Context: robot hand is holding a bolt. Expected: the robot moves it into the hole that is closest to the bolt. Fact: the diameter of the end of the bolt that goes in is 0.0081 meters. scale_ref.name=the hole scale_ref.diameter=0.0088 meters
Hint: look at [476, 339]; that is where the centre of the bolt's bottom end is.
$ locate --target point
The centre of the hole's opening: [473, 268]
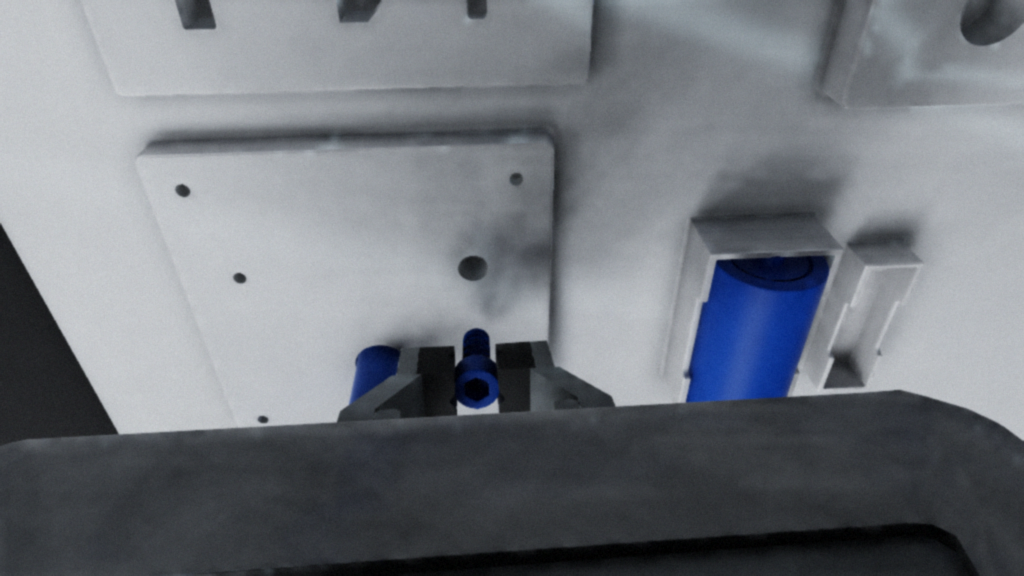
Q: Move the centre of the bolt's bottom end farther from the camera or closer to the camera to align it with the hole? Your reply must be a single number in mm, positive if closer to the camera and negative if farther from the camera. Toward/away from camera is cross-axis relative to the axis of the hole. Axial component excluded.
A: 19.8
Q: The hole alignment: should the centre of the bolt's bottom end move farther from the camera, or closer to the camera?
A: closer
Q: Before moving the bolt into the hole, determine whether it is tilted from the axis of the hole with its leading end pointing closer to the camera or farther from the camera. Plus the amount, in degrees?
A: 12° farther
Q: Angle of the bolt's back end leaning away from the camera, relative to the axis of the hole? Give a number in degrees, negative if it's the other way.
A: -12
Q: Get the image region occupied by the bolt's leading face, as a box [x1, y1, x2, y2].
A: [463, 327, 489, 350]
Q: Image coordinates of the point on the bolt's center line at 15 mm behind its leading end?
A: [476, 364]
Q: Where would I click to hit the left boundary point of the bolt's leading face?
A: [463, 339]
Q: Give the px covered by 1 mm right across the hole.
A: 3.3
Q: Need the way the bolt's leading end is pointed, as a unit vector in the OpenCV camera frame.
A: [-0.06, -0.41, 0.91]
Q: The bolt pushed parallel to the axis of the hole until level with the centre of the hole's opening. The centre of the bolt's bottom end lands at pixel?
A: [475, 319]
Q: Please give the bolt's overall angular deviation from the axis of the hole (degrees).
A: 12
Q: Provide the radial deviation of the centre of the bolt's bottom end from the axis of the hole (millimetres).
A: 19.8
